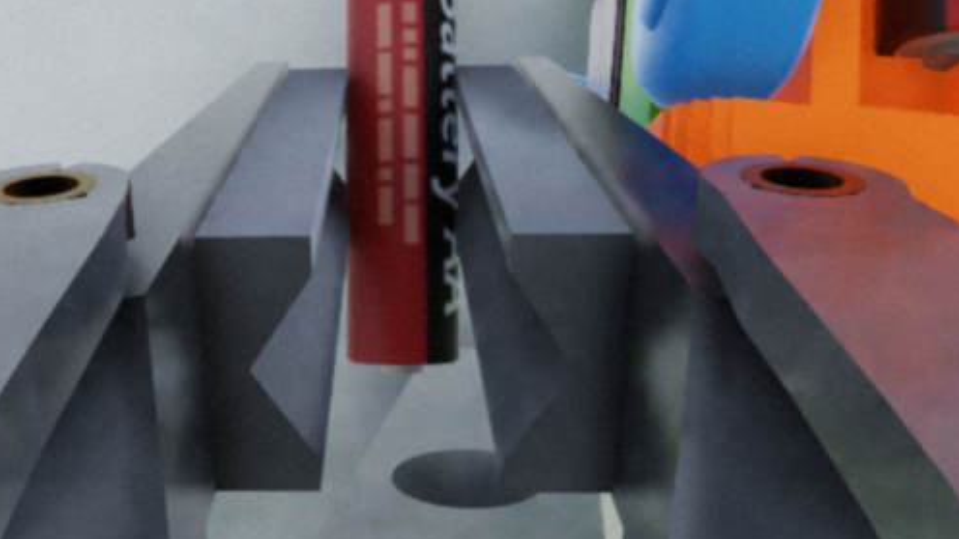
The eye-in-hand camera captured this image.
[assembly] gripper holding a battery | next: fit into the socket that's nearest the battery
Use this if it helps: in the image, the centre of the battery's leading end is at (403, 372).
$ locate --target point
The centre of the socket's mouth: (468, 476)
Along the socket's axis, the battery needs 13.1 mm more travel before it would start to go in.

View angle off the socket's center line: 68.4°
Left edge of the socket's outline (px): (391, 476)
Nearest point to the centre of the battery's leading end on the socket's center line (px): (466, 372)
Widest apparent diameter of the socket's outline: 155 px
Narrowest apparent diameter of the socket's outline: 59 px

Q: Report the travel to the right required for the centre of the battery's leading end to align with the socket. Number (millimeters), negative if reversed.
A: 7.7
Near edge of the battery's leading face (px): (401, 376)
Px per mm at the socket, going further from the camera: 3.1
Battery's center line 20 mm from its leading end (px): (401, 209)

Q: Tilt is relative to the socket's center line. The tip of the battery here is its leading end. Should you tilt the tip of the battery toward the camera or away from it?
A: away

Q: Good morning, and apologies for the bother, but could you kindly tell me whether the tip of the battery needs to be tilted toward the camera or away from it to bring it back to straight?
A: Away
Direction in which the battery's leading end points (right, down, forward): [0.00, 1.00, -0.09]
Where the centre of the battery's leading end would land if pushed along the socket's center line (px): (405, 475)
